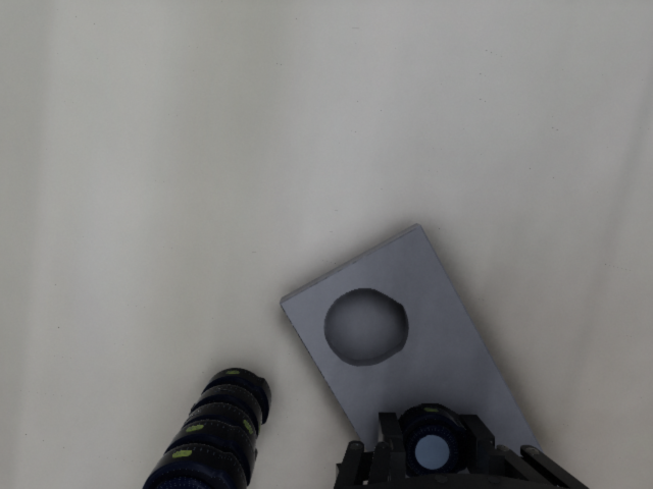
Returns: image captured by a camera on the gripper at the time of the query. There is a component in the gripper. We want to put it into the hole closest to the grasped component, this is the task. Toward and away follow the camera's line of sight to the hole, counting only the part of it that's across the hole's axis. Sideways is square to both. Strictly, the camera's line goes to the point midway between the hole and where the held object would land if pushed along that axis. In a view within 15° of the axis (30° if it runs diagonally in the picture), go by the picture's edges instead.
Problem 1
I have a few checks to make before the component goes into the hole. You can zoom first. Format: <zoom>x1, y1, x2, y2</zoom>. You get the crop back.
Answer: <zoom>350, 339, 500, 489</zoom>
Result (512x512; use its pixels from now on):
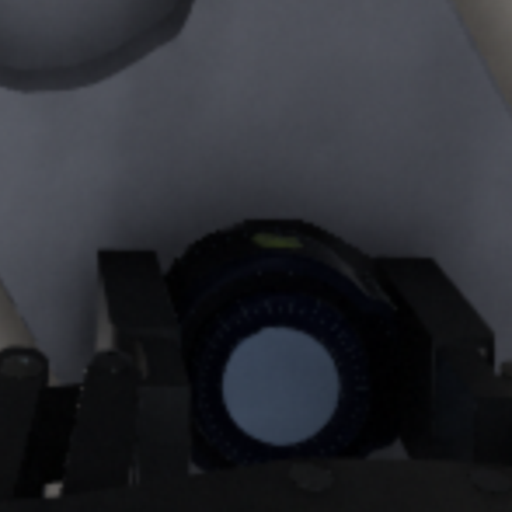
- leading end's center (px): [266, 339]
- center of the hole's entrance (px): [275, 344]
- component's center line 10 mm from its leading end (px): [284, 377]
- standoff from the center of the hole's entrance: 3.3 mm
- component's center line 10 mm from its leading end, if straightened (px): [284, 388]
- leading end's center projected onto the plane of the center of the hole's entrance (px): [260, 325]
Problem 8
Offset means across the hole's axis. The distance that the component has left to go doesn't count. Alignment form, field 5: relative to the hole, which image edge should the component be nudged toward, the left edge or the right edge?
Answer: Right edge
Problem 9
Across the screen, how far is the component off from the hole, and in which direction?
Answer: 0.9 mm to the left
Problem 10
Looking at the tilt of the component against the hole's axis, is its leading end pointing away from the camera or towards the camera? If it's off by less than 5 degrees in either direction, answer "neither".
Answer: away
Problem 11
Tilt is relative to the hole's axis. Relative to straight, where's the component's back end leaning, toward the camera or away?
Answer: It's leaning toward the camera.
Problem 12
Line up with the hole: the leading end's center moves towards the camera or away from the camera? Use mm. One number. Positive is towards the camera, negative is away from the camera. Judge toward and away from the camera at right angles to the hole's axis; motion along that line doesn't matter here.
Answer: -3.2
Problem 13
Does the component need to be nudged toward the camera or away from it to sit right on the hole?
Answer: Away from it
